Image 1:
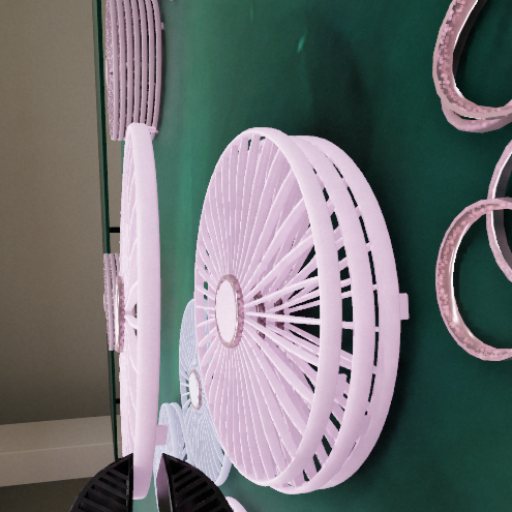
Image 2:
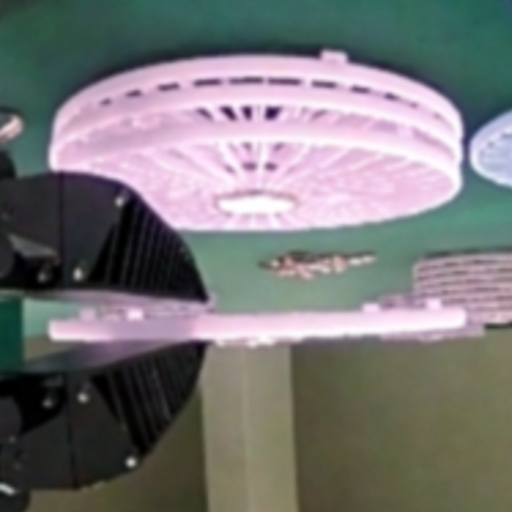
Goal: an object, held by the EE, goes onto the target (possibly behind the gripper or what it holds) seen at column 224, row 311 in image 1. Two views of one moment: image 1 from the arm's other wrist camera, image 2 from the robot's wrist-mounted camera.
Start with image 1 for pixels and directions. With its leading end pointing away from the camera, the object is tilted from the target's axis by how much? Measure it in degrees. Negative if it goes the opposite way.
-1

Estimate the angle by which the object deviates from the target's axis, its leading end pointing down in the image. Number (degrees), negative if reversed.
3
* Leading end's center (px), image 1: (145, 314)
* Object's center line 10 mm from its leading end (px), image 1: (121, 314)
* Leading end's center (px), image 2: (256, 305)
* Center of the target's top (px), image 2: (256, 207)
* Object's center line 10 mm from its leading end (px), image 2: (257, 335)
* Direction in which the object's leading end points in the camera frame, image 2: [-0.03, -1.00, 0.00]
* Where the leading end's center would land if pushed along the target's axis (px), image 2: (255, 207)
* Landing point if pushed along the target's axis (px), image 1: (224, 310)

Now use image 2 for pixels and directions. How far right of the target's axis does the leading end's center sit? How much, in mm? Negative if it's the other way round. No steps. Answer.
0
